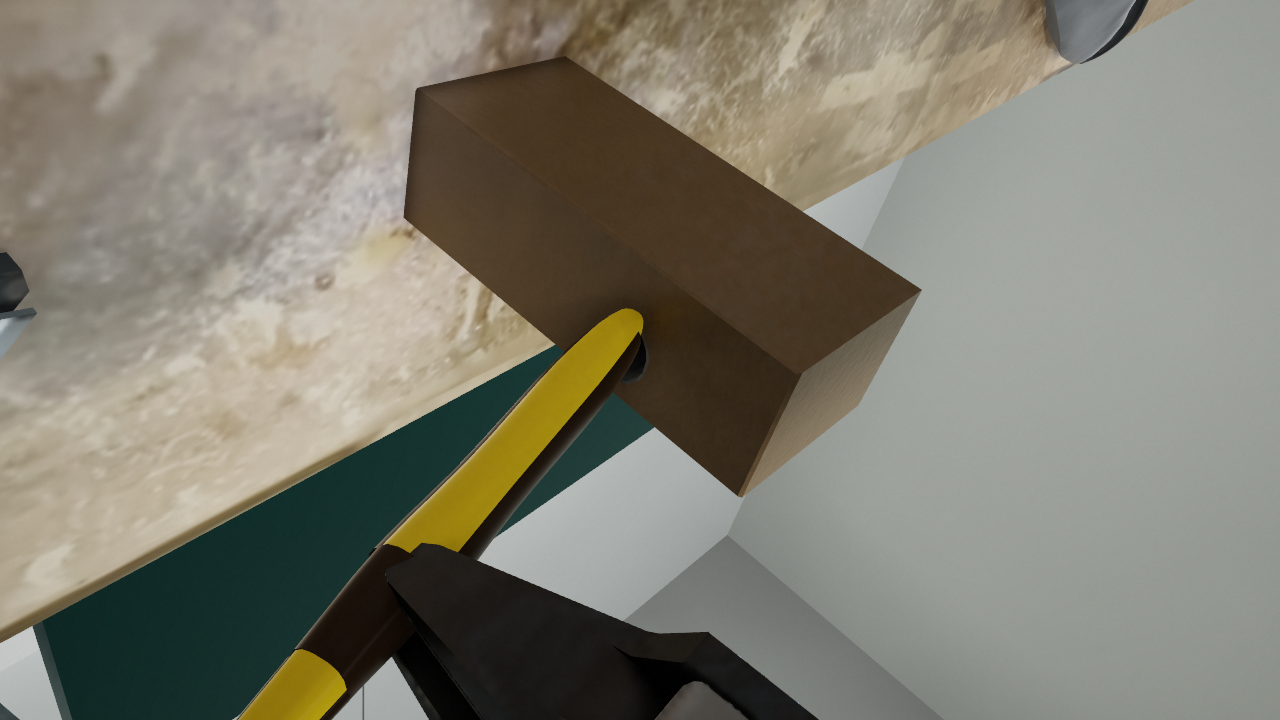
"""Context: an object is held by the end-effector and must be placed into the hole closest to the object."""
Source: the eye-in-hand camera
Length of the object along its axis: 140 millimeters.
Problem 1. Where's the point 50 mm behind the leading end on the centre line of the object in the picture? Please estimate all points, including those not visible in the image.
(473, 503)

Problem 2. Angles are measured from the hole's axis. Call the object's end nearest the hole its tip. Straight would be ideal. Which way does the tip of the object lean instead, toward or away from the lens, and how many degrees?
Away from the lens, 10.0°

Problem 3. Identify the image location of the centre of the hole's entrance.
(621, 348)

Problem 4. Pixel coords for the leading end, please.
(634, 320)

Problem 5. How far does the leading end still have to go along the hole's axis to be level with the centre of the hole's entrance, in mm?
2.1 mm

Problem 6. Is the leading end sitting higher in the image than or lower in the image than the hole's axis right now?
Higher

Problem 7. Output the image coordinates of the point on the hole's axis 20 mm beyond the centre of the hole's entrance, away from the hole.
(540, 392)

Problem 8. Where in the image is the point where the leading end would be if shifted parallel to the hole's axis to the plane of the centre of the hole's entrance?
(642, 316)

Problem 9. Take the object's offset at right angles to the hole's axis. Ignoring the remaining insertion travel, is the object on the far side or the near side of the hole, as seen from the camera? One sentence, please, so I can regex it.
It is on the near side.

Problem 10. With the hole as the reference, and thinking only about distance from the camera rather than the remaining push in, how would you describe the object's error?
Closer to the camera than the target

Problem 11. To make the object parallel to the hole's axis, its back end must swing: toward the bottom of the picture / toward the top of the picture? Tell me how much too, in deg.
Up, 13.6°

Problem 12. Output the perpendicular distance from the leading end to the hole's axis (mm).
9.4 mm
